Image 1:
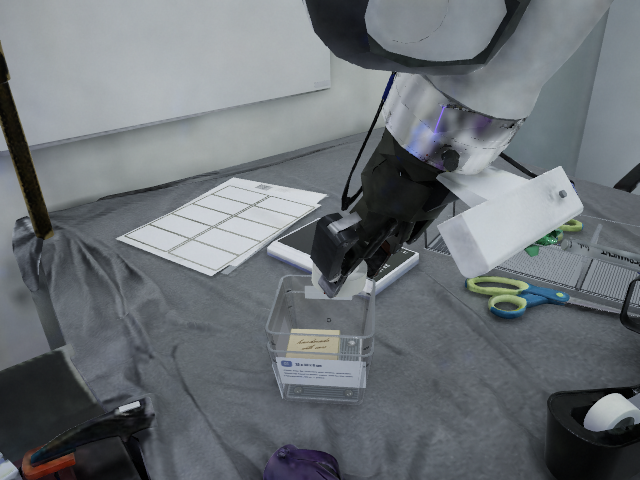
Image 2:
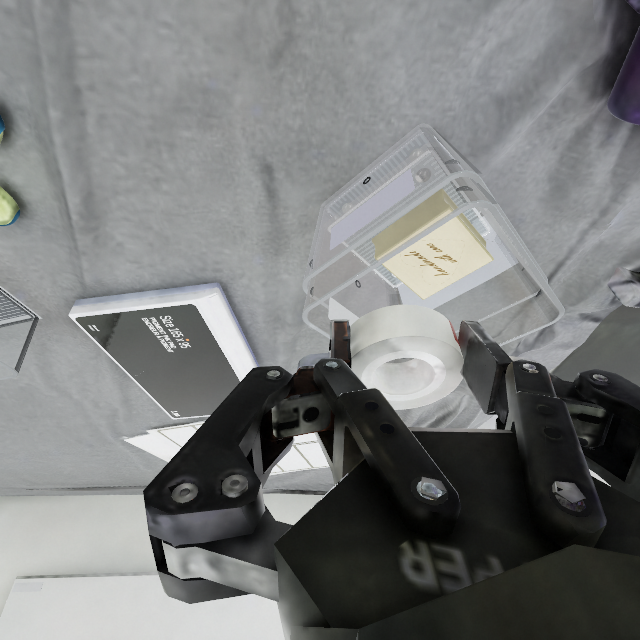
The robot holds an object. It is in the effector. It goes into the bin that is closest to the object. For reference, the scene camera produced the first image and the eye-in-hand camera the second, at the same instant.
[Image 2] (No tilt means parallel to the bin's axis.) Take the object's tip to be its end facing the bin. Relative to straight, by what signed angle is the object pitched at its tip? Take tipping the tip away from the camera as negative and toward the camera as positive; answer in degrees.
-5.9°

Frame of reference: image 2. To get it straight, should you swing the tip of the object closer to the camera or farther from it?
closer

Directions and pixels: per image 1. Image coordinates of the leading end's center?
x=338, y=280

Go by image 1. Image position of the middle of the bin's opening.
x=323, y=303

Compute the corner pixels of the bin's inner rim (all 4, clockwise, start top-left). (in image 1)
x=283, y=275, x=373, y=278, x=371, y=336, x=266, y=331

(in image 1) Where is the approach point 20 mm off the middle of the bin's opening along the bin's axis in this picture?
x=323, y=286

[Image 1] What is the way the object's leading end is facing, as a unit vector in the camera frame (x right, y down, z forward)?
[-0.06, 0.85, 0.52]

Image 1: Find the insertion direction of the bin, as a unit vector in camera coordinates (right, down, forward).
[0.03, 0.88, 0.47]

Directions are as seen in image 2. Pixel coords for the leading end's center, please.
x=397, y=344

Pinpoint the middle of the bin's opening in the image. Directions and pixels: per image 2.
x=434, y=316

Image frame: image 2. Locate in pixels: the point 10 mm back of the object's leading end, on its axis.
x=400, y=361

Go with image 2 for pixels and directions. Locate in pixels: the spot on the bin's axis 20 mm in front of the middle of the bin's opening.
x=443, y=349

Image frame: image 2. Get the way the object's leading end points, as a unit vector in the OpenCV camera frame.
[0.01, -0.71, 0.71]

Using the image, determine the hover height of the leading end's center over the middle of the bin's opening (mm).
16.1 mm

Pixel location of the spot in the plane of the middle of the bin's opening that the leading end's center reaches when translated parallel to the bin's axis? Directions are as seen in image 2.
x=392, y=318

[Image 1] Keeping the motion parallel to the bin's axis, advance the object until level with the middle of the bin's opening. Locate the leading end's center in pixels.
x=338, y=294

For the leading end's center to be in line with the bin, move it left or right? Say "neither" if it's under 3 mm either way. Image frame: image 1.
Left

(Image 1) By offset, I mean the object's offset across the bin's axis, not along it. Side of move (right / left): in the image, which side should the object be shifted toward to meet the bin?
Left

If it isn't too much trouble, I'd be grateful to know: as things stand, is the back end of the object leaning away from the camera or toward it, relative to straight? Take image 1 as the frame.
Toward

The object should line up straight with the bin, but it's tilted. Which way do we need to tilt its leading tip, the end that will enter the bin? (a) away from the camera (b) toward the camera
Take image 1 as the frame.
b
